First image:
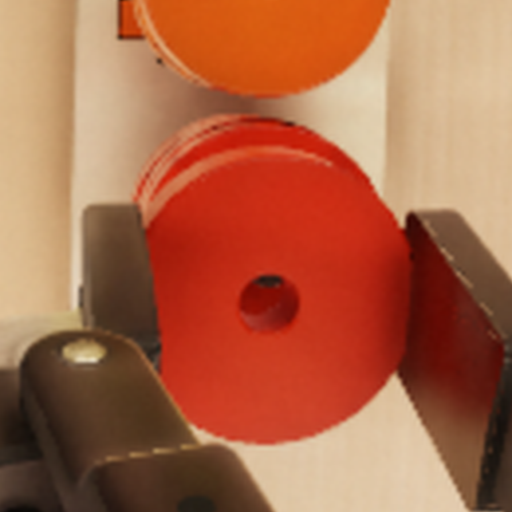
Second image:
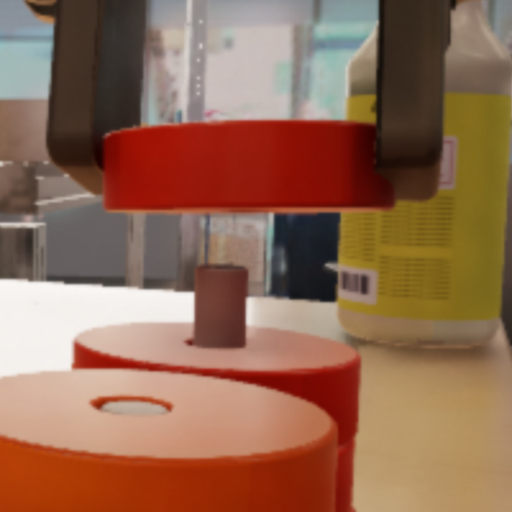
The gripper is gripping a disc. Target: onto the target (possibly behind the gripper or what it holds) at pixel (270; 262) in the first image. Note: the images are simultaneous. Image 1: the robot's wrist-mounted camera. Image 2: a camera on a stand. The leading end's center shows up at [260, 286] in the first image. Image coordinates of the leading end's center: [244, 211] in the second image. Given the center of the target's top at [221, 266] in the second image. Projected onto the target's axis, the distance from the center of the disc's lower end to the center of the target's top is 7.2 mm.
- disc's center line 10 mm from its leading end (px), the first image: [274, 303]
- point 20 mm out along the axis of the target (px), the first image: [293, 285]
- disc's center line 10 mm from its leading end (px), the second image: [244, 135]
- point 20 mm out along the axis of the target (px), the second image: [227, 113]
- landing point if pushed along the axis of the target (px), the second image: [242, 265]
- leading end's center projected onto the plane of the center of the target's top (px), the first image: [253, 278]

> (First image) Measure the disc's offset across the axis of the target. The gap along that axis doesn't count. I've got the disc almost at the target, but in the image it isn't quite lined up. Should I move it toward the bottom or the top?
top

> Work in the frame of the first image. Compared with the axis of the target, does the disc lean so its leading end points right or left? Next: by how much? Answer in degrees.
2.5° left

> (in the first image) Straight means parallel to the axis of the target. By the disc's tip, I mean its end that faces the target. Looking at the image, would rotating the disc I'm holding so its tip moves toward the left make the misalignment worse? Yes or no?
Yes

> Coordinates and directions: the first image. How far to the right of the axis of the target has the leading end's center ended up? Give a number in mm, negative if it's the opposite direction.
-2.3

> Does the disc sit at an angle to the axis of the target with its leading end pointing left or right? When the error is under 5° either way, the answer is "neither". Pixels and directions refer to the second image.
neither

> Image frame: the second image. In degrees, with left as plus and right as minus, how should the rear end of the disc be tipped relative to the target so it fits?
-2.0°
